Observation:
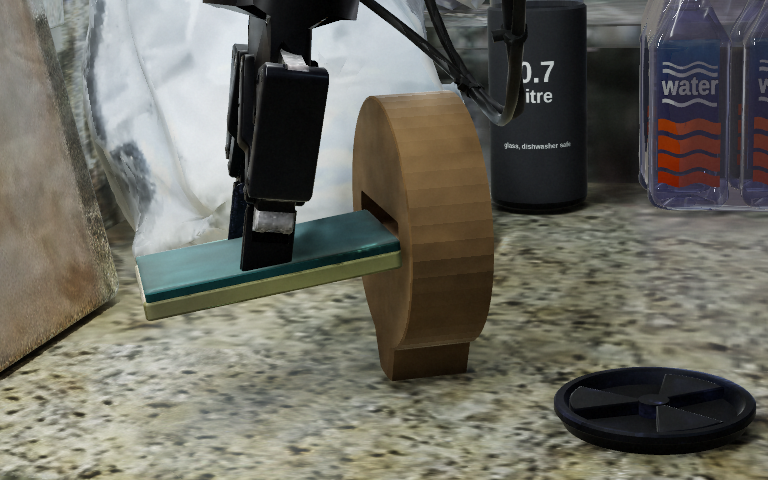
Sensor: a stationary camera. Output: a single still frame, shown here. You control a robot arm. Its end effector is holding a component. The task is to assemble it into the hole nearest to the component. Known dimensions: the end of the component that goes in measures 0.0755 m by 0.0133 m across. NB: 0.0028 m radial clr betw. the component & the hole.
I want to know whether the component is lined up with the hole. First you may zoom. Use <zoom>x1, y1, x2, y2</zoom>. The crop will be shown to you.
<zoom>140, 40, 580, 480</zoom>
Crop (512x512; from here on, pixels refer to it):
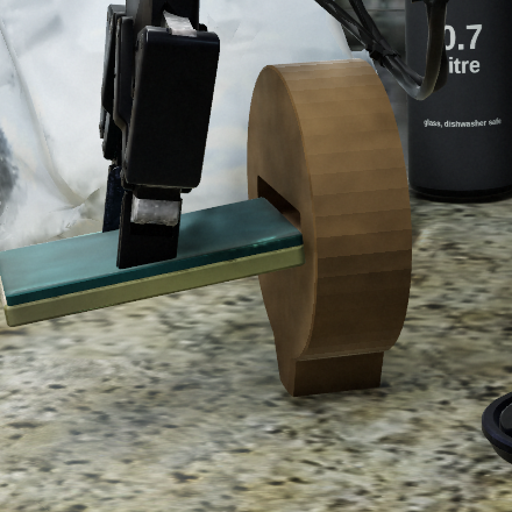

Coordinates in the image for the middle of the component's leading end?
(284, 228)

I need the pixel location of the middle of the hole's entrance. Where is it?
(278, 213)

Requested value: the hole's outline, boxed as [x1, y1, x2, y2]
[257, 177, 301, 253]

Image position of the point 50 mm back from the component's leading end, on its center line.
(167, 253)

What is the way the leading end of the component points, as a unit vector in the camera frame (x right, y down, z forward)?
[0.96, -0.20, 0.18]

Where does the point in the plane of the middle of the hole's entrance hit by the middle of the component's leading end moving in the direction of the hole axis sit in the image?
(291, 227)

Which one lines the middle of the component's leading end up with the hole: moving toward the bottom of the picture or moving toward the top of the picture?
Up

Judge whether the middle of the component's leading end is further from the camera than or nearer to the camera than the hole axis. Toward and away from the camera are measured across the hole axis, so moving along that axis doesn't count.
Nearer

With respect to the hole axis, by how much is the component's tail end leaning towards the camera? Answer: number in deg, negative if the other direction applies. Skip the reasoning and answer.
-2

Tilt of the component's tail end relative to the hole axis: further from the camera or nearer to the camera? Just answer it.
Further

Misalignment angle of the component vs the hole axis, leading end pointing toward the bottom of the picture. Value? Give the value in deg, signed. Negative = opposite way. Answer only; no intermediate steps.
-7

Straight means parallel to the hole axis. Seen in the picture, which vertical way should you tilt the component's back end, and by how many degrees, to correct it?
Up, 7°
